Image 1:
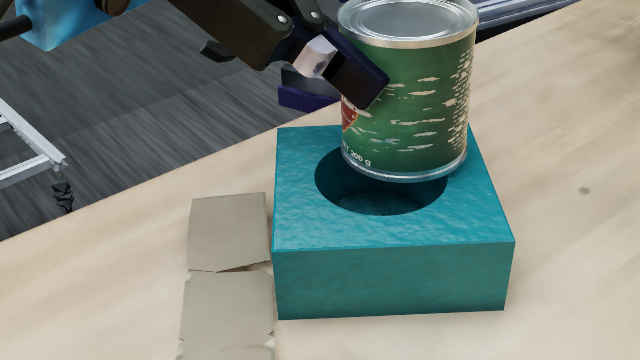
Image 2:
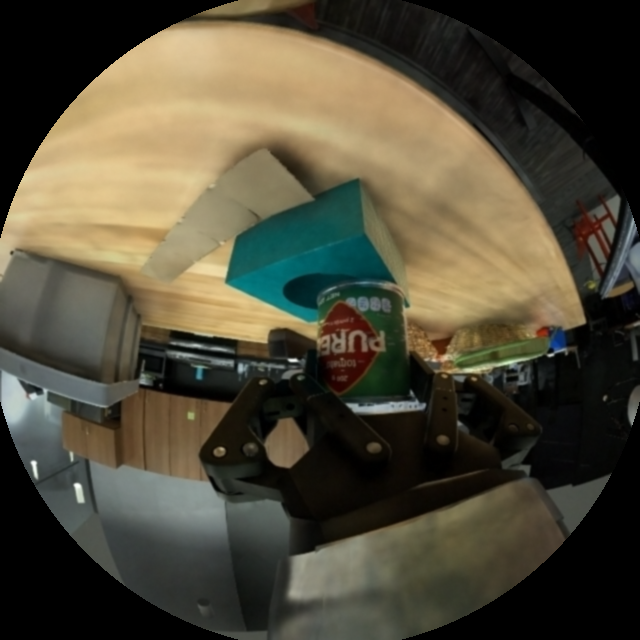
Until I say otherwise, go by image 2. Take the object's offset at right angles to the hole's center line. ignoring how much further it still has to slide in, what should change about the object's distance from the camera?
make it closer
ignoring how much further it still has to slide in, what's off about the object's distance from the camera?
it's too far
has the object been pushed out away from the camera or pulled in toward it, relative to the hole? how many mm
pushed out away from the camera, 3.6 mm
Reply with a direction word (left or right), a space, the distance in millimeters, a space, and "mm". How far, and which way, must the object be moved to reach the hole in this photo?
left 25.1 mm
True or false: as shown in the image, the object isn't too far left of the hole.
True
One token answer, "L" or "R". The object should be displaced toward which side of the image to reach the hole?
L
